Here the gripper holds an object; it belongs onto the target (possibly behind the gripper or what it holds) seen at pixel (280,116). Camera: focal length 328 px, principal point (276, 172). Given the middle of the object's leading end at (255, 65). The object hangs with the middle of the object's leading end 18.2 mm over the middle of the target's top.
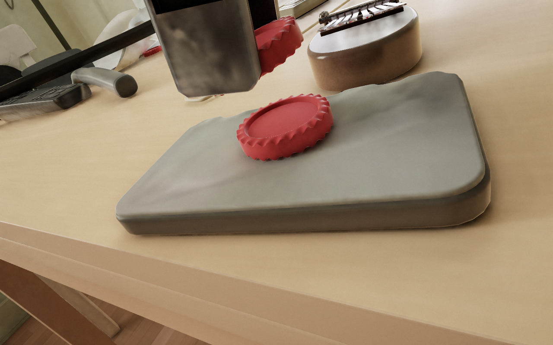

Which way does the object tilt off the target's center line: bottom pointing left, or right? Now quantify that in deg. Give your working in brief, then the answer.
Bottom at (255, 65)
10 mm back along its center line: (237, 33)
If it were straight, that would be at (242, 31)
The difference has a component of 5.5 px left
At about 3.56 px/mm, that's 5.5 / 3.56 = 1.5 mm
Its upper end leans asin(1.5 / 10) = 9° that way, so its bottom points right
So: right, 9 degrees
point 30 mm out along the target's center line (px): (245, 22)
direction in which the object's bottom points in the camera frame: [0.47, 0.72, 0.51]
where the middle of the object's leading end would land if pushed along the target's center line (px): (276, 118)
